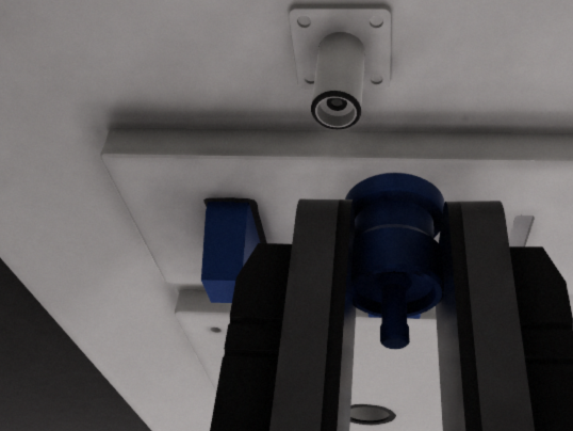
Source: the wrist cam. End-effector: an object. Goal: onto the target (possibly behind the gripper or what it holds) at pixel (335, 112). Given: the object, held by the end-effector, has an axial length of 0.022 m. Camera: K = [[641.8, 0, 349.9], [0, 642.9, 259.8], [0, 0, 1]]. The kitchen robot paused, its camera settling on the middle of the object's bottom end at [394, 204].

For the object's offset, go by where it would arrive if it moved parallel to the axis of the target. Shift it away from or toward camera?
Away
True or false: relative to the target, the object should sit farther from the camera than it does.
True
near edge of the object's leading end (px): [398, 170]
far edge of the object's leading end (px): [390, 234]
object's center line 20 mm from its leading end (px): [393, 328]
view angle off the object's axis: 51°
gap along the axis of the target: 21.4 mm
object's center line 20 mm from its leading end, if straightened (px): [391, 329]
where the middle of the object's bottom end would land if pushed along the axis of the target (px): [396, 100]
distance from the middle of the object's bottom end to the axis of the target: 10.3 mm
